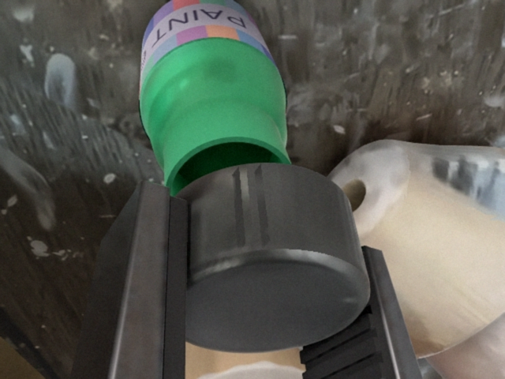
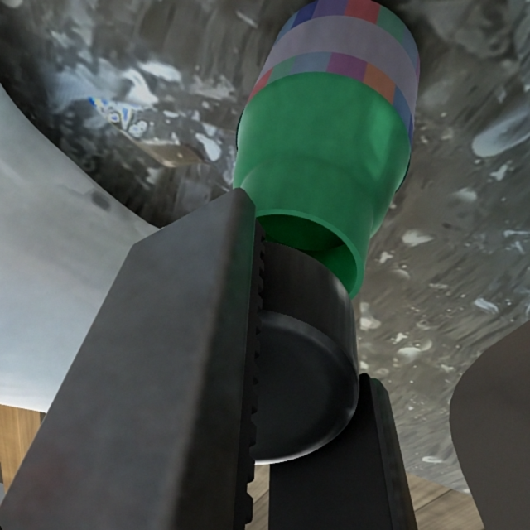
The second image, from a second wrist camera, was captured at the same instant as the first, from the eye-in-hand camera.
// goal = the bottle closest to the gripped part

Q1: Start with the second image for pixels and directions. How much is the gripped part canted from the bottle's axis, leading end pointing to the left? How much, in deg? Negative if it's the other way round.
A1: 8
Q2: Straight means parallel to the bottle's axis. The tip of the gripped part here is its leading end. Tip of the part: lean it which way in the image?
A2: Right
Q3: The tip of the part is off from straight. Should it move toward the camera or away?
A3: toward
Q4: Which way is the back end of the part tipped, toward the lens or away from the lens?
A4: Toward the lens
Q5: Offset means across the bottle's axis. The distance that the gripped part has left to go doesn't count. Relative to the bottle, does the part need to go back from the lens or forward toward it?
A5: Forward toward the lens, 1.5 mm.
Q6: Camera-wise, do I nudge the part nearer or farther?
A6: nearer
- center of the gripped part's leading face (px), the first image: (256, 227)
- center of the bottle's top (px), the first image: (231, 193)
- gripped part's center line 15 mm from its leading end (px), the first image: (264, 300)
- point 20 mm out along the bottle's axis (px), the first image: (245, 261)
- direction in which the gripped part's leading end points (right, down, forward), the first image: [-0.08, -0.76, 0.65]
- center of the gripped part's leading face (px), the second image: (252, 322)
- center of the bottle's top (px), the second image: (289, 266)
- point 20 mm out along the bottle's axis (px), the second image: (265, 350)
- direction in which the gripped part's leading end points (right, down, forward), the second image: [0.05, -0.59, 0.80]
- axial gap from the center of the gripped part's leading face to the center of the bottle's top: 14.1 mm
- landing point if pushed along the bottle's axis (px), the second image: (269, 266)
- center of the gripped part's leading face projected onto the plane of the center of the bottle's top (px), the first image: (245, 183)
